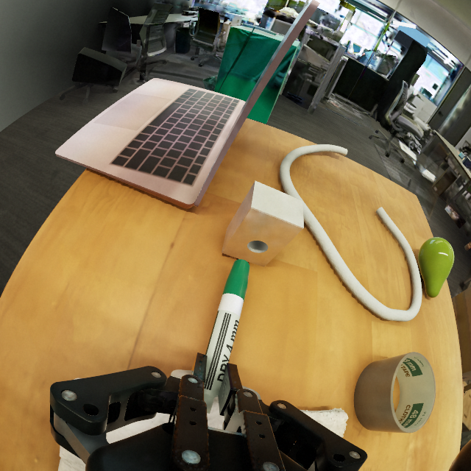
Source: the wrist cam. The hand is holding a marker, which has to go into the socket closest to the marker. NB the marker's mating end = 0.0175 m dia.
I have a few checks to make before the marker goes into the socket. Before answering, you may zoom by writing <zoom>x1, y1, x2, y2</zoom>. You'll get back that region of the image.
<zoom>200, 240, 330, 370</zoom>
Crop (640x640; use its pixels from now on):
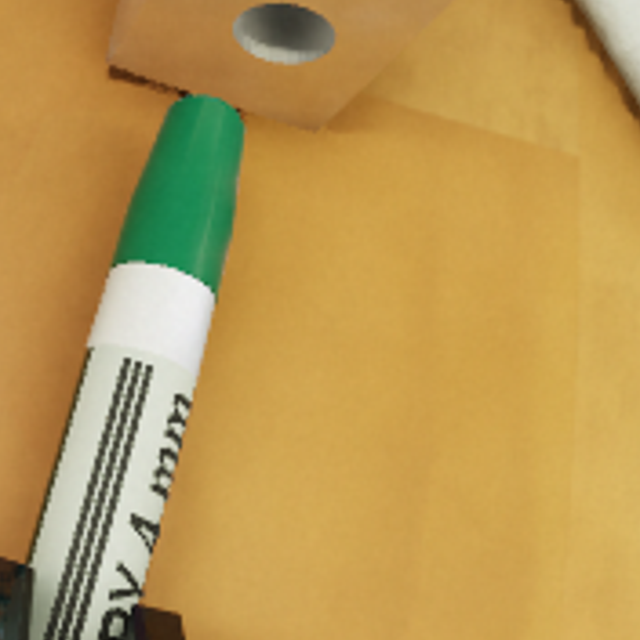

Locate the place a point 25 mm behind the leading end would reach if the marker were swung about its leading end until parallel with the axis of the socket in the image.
x=186, y=243

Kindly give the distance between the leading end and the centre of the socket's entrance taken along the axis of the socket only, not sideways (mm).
17.5

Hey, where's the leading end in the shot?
x=208, y=113

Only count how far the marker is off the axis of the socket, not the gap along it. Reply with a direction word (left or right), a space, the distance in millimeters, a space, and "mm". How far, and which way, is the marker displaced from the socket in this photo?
left 11.2 mm

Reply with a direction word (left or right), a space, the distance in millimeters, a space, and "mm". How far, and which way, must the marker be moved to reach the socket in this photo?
right 11.2 mm

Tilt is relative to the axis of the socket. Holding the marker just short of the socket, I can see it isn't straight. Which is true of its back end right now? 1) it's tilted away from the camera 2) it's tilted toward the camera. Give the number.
2

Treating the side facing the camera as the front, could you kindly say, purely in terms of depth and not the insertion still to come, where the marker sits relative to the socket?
Behind it

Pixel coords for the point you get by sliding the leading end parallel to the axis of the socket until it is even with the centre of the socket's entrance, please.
x=221, y=31

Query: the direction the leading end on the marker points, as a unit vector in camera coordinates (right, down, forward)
[0.25, -0.75, 0.62]

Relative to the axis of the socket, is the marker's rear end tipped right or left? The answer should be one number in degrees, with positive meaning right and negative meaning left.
-6

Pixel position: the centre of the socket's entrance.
x=284, y=34

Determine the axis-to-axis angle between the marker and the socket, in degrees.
6
